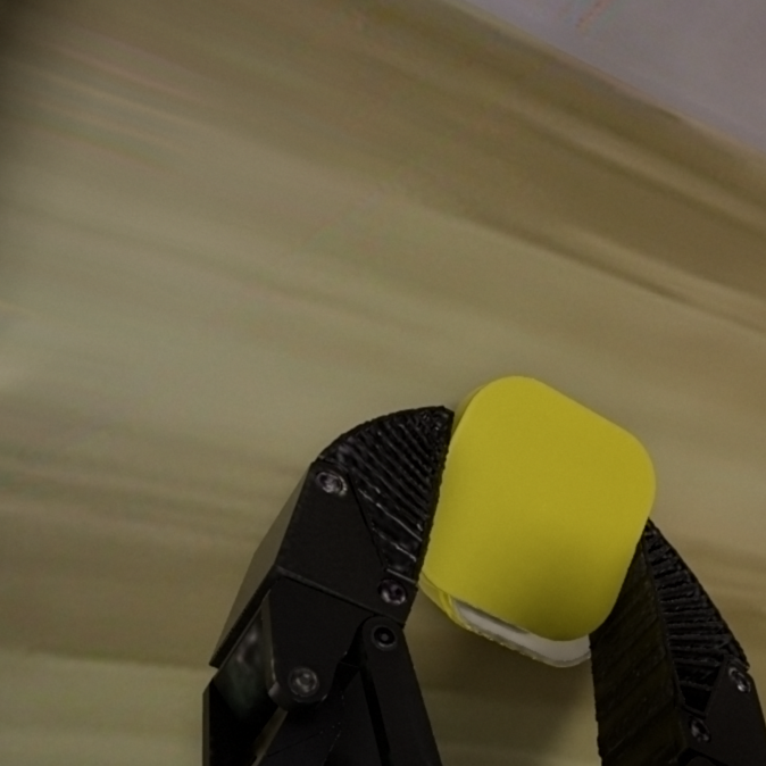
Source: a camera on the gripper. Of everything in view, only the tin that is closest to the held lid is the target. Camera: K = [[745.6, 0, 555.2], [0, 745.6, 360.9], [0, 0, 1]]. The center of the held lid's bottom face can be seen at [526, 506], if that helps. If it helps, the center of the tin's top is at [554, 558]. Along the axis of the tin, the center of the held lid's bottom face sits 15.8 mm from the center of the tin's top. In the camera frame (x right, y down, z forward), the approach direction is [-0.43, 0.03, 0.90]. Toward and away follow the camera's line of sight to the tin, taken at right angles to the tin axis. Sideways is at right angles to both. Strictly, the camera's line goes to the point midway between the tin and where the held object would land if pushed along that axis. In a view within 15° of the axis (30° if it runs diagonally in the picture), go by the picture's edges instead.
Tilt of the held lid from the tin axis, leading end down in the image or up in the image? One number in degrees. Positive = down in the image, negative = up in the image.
6
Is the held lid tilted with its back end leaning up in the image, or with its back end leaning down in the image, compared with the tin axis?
Up
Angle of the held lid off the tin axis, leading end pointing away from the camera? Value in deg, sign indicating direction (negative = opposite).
5
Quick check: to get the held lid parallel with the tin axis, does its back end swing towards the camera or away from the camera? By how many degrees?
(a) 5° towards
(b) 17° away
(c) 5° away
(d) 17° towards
c
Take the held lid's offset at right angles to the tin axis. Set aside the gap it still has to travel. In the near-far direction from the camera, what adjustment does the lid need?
Move it farther from the camera.
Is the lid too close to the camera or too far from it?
Too close
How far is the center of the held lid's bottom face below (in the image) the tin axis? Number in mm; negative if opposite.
-10
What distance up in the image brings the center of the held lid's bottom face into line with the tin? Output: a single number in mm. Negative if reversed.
-10
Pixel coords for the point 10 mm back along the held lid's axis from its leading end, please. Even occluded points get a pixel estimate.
[541, 506]
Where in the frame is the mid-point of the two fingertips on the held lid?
[521, 488]
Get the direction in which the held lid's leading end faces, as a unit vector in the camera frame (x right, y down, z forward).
[-0.39, 0.17, 0.90]
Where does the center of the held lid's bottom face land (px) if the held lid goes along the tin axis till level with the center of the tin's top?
[503, 497]
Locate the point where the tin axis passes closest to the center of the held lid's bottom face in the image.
[580, 571]
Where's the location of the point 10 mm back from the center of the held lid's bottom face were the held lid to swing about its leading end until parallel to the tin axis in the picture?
[543, 511]
